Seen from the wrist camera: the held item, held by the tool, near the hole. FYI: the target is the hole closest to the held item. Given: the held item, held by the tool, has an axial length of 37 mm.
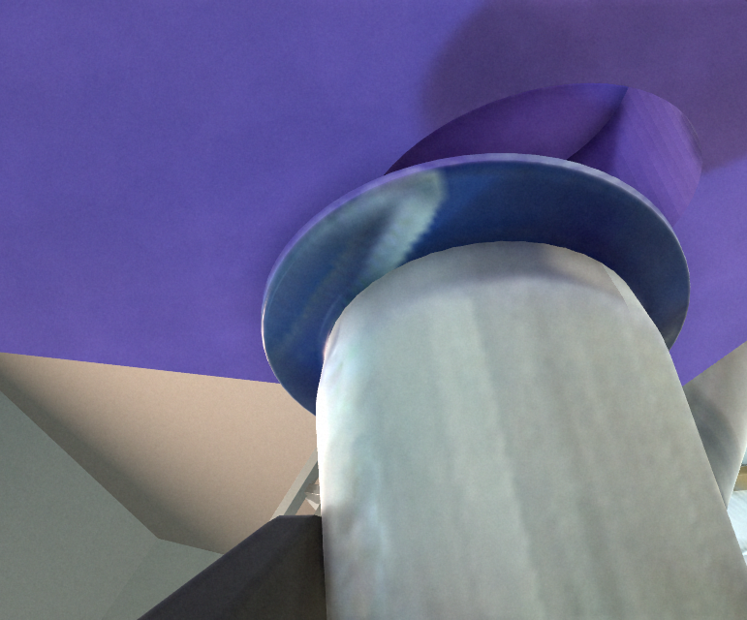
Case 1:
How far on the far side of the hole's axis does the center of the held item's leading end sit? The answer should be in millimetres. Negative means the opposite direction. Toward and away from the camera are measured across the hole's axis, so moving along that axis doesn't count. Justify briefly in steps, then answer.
Leading end at [480, 316], hole at [533, 216]
Gap along the axis ≈ 12.6 mm
Pushed straight in, it lands at [433, 185]
Its miss has a component of 65.4 px towards the camera
Scale that way ≈ 7.11 px/mm
Offset = 65.4 / 7.11 = 9.2 mm
Answer: -9.2

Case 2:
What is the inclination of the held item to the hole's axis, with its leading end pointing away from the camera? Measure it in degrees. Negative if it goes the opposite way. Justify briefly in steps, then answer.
If it were straight, the held item would be seen about 60° from end-on
It's seen about 51° from end-on
Its rear end leans 60 - 51 = 9° towards the camera, so its leading end points away from the camera
Answer: 9

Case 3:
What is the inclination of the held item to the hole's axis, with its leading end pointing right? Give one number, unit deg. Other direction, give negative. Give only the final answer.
5
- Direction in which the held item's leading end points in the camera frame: [-0.17, -0.75, 0.64]
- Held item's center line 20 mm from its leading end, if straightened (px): [573, 578]
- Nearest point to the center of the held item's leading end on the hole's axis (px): [583, 336]
